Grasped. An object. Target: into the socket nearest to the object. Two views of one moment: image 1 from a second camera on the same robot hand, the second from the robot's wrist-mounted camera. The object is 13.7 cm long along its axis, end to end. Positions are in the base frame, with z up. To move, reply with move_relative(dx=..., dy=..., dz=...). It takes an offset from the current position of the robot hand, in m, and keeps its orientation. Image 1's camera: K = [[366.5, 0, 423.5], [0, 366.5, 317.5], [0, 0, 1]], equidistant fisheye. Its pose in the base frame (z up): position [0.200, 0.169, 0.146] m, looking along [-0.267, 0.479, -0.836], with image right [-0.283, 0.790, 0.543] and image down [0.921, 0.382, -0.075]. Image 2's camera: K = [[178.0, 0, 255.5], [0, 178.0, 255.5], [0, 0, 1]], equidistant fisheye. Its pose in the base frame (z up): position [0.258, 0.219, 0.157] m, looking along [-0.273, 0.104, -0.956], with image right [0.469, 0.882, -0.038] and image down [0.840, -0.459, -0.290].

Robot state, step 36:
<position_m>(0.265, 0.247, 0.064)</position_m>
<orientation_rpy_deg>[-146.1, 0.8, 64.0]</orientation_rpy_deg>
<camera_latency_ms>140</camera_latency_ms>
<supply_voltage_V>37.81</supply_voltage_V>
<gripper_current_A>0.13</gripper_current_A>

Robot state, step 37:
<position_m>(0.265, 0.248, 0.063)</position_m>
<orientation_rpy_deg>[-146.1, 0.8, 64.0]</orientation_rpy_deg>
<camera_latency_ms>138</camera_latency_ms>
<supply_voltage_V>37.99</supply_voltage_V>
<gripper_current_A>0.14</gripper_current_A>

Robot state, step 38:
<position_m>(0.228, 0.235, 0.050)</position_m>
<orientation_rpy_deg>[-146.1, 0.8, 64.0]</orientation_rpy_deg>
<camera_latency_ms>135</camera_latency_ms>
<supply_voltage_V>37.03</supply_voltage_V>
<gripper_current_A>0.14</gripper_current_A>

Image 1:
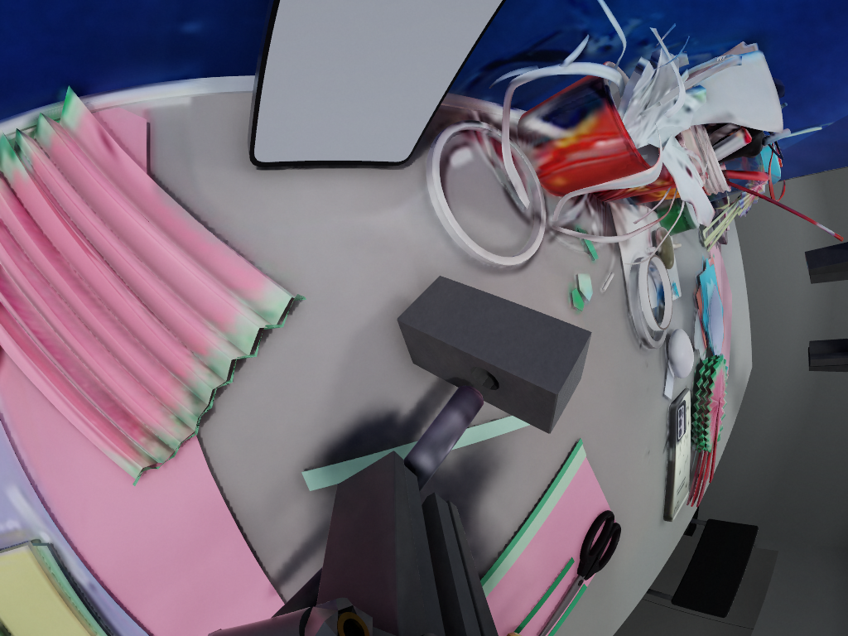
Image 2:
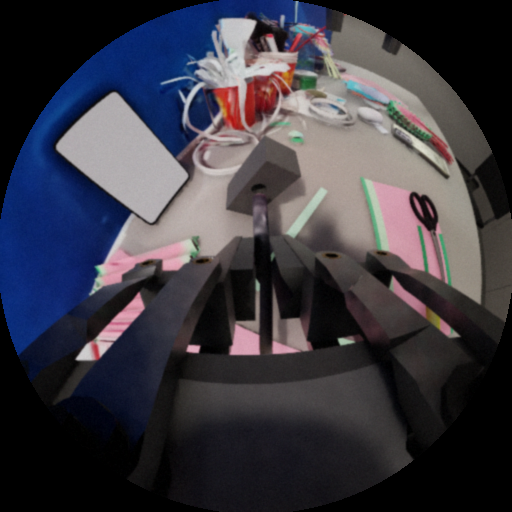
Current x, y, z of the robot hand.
(0.228, 0.235, 0.050)

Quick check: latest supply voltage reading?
37.03 V

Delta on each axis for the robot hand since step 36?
(-0.037, -0.012, -0.014)
